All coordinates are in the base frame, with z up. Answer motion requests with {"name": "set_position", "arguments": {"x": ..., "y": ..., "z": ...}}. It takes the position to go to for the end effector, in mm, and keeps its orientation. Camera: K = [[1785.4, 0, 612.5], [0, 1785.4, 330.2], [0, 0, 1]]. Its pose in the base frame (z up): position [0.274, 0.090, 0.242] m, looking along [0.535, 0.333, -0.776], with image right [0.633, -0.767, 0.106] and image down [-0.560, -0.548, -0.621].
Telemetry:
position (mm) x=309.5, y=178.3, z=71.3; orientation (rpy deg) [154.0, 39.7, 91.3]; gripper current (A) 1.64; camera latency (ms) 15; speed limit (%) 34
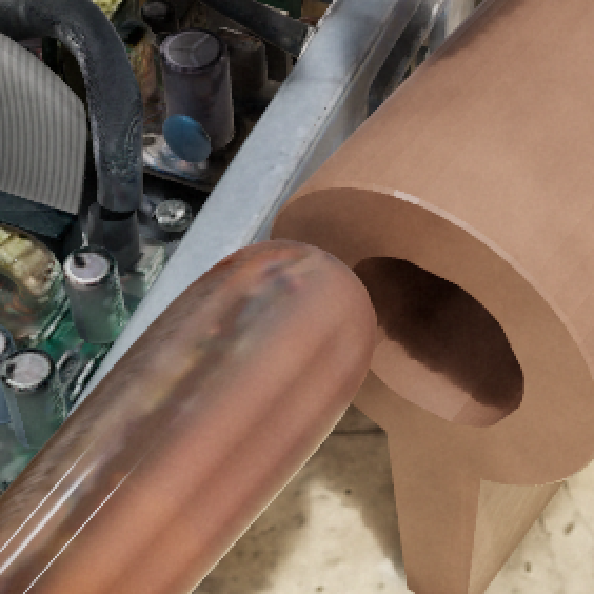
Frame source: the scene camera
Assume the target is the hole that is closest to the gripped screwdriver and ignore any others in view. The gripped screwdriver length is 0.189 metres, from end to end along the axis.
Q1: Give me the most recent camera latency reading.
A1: 15 ms
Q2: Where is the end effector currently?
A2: x=309.5, y=178.3, z=71.3
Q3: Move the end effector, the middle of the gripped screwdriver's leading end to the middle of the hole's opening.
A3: {"name": "set_position", "arguments": {"x": 317.3, "y": 169.0, "z": 59.9}}
